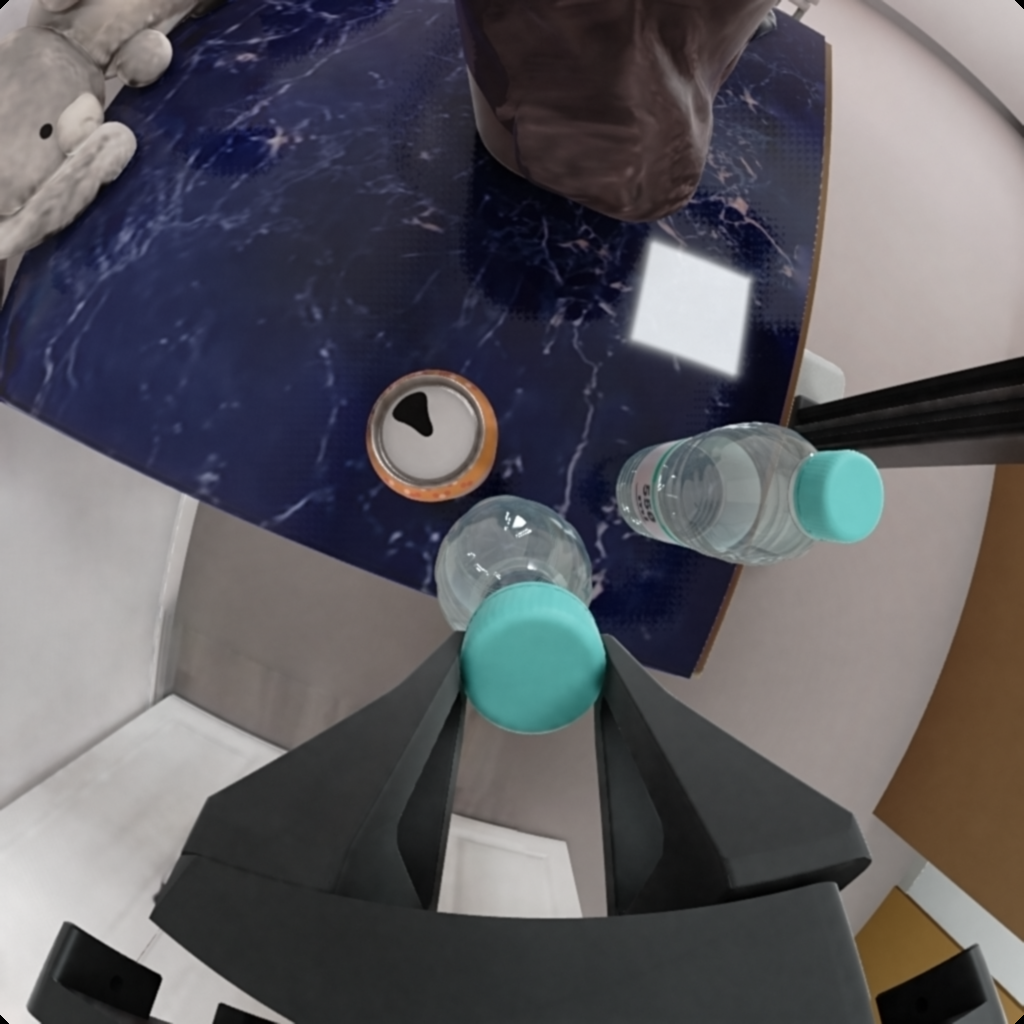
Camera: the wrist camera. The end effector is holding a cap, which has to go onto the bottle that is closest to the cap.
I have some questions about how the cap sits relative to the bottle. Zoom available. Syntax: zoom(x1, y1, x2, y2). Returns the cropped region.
zoom(380, 510, 620, 750)
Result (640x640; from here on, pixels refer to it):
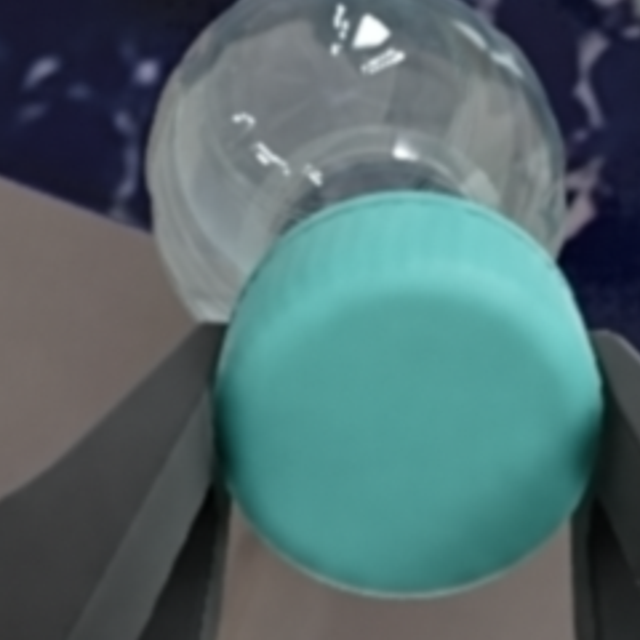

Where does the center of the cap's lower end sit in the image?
[404, 361]

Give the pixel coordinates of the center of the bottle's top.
[376, 263]

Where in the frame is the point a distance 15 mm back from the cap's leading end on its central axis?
[408, 434]

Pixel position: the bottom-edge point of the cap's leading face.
[402, 516]

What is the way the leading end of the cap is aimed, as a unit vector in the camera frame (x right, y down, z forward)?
[0.02, -0.12, 0.99]

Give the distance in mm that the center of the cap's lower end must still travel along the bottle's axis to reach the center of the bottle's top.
Unclear from nearly end-on: roughly 27 to 43 mm. A side view would help.

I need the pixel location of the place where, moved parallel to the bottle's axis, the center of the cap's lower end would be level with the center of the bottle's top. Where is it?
[378, 264]

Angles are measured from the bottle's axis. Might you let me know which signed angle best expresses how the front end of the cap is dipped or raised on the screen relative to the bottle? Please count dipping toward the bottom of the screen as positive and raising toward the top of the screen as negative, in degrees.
-4°

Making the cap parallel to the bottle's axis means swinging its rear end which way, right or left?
Right

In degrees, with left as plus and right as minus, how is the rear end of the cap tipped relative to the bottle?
+4°

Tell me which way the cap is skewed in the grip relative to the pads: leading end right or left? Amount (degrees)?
Left, 1°
